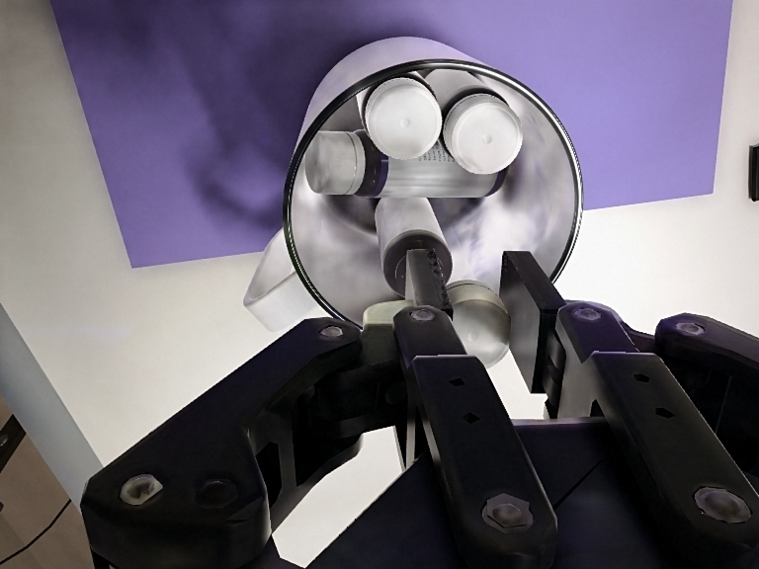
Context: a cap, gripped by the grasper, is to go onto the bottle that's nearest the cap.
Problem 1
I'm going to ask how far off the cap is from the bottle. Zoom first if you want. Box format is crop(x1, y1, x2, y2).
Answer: crop(340, 210, 520, 390)
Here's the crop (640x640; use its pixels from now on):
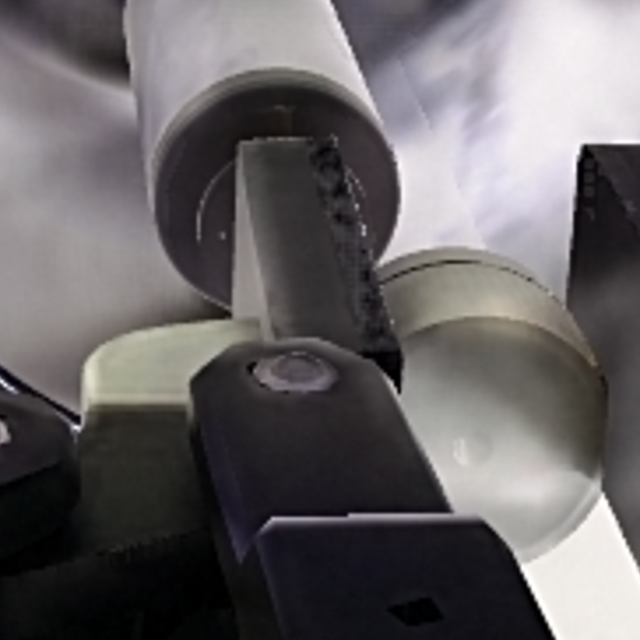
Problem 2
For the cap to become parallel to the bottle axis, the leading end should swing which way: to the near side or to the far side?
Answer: near side
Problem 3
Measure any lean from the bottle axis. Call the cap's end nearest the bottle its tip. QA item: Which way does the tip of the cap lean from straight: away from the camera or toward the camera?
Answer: The tip leans 4° away from the camera.
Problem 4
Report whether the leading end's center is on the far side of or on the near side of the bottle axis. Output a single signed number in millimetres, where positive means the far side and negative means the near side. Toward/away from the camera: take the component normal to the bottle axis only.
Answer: -1.3
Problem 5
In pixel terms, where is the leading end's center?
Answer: [443, 376]
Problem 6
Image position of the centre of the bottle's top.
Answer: [288, 242]
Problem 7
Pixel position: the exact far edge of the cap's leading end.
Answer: [480, 495]
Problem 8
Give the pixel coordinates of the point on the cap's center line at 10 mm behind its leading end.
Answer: [465, 430]
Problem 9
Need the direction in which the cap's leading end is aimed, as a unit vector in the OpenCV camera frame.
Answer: [-0.04, -0.35, 0.94]
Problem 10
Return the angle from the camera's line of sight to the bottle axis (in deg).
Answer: 25
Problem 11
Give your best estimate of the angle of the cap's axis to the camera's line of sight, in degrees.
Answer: 25
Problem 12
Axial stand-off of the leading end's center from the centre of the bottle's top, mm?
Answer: 35.3 mm
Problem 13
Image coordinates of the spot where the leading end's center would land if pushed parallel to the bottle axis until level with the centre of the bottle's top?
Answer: [376, 200]
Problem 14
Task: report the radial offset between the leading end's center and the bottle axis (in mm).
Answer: 9.0
